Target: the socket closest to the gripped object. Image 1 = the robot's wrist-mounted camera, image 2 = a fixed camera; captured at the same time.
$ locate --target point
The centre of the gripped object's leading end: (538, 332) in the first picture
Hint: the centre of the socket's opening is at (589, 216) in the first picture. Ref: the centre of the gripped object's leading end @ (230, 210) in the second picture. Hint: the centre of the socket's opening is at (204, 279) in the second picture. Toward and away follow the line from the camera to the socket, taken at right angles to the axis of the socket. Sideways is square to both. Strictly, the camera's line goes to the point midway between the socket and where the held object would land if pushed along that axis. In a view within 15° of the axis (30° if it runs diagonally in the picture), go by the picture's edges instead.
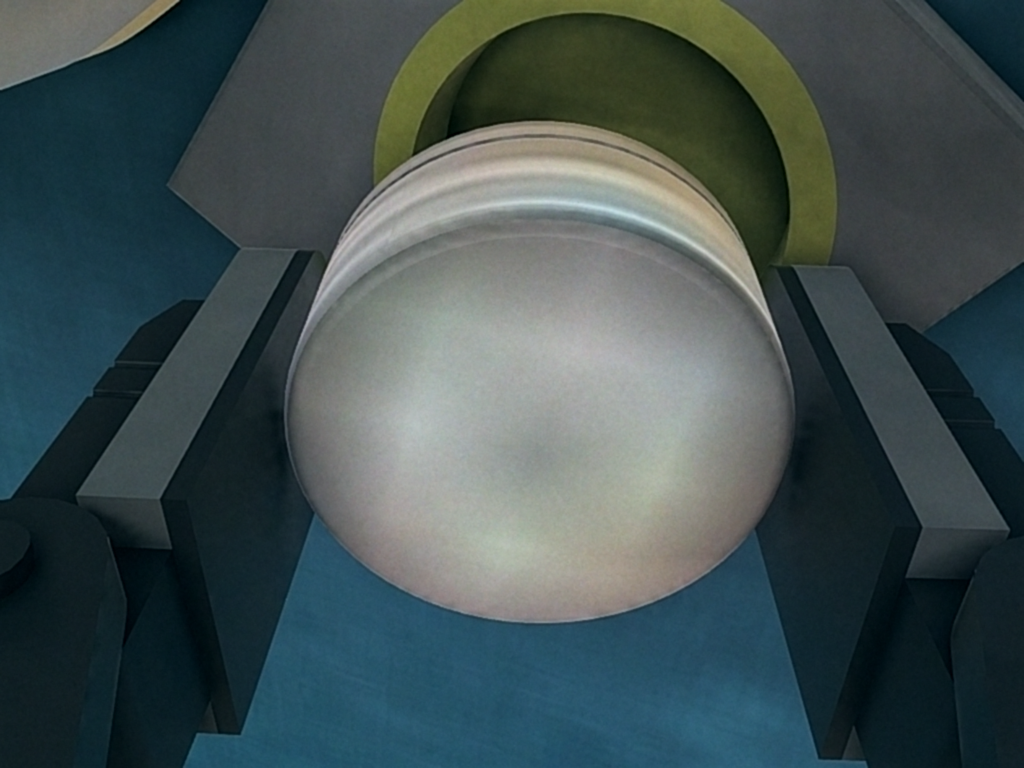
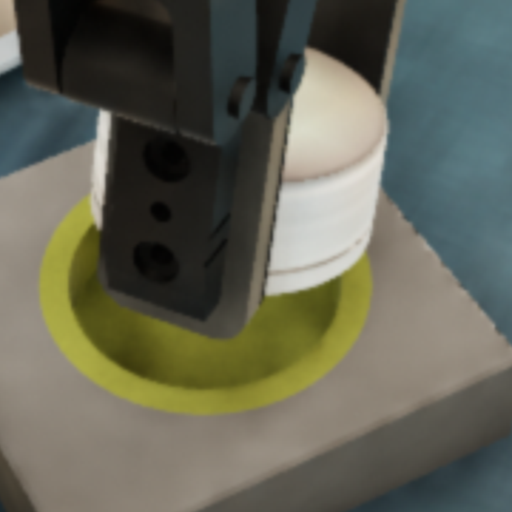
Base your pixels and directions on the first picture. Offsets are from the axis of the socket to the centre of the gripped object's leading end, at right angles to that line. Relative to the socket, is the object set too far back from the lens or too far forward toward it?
Too far back from the lens, 4.2 mm.

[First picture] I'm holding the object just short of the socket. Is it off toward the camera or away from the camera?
It's off away from the camera.

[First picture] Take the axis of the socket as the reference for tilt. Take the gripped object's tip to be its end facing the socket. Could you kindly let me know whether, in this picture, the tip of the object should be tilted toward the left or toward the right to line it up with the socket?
The tip should be tilted toward the right.

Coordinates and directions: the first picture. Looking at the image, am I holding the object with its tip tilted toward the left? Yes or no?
Yes
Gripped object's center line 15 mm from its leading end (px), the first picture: (537, 425)
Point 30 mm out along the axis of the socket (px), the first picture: (504, 353)
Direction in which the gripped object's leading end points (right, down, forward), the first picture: [0.03, -0.55, 0.83]
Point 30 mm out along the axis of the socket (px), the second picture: (201, 145)
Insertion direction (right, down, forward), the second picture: [0.08, 0.65, 0.76]
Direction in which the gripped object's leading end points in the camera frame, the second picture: [-0.06, 0.81, 0.58]
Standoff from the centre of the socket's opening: 0.0182 m
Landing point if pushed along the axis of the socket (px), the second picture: (230, 289)
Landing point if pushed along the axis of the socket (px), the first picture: (584, 253)
